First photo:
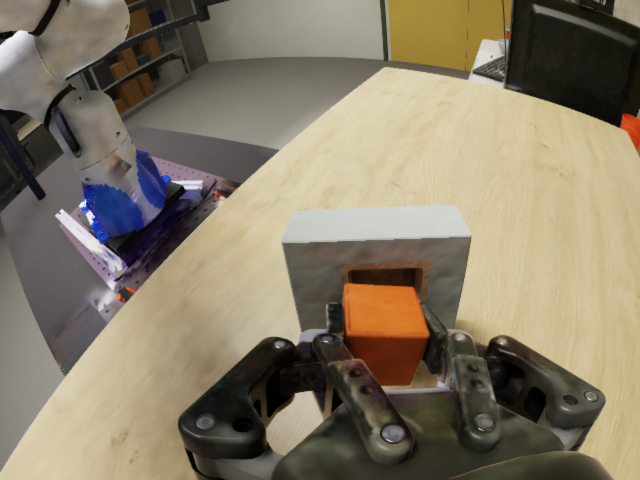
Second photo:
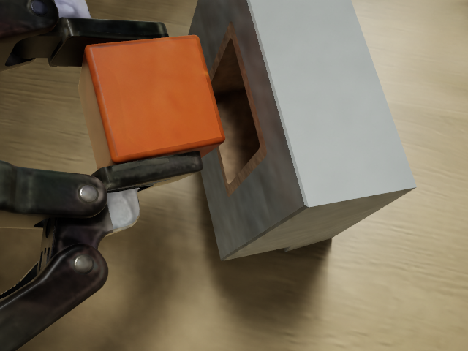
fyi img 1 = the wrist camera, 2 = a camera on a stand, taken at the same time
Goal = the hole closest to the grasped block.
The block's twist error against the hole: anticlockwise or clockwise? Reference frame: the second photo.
The twist error is clockwise.
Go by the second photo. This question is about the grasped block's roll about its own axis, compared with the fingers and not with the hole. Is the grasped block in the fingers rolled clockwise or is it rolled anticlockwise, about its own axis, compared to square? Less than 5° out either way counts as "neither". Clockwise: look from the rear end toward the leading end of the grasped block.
neither
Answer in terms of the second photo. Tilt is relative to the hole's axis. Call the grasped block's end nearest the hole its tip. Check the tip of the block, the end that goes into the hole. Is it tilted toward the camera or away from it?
Away from it
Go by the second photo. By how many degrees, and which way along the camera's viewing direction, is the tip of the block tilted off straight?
5° away from the camera
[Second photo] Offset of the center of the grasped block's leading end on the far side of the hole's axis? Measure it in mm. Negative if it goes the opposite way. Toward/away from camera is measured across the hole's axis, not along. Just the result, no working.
3
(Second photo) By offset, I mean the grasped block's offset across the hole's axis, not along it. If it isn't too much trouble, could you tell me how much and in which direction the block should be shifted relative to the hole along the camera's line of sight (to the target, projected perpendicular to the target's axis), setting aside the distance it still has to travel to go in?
3 mm toward the camera
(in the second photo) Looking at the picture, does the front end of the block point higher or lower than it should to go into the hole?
higher
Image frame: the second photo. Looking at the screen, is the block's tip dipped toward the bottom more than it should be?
No
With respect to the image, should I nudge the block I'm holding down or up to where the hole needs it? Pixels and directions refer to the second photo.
down
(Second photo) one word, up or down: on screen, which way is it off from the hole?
up
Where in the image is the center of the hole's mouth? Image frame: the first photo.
(385, 297)
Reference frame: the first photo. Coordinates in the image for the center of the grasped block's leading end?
(374, 311)
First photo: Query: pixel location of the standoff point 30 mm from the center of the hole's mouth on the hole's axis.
(387, 335)
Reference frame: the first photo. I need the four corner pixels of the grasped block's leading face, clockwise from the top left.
(344, 281), (414, 285), (400, 336), (337, 333)
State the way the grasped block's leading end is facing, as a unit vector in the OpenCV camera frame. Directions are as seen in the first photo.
[0.04, -0.48, 0.88]
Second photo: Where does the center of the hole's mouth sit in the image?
(229, 116)
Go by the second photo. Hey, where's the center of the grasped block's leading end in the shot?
(197, 104)
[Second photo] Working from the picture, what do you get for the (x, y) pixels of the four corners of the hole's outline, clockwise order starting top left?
(231, 35), (260, 146), (228, 185), (206, 93)
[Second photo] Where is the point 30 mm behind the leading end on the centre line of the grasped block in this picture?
(119, 116)
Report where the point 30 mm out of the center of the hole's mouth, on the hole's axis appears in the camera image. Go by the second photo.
(152, 125)
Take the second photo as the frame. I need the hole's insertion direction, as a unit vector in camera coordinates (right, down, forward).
[0.94, -0.14, 0.32]
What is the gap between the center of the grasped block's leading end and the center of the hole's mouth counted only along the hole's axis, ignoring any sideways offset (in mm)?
11 mm
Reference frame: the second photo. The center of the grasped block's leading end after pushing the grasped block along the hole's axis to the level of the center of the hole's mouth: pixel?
(225, 101)
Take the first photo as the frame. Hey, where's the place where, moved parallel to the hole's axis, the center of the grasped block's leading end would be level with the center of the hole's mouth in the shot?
(374, 298)
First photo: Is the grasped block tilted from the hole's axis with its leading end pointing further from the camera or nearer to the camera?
further
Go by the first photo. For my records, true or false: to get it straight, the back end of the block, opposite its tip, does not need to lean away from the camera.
False
